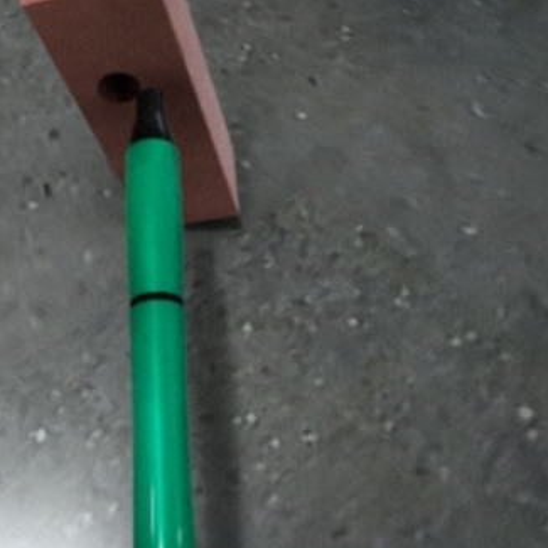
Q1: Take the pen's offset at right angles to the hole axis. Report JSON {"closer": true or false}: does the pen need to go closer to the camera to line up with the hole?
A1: {"closer": false}

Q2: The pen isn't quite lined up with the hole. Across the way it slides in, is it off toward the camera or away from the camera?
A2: toward

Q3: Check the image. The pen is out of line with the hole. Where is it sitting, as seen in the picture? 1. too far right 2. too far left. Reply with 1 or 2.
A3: 1
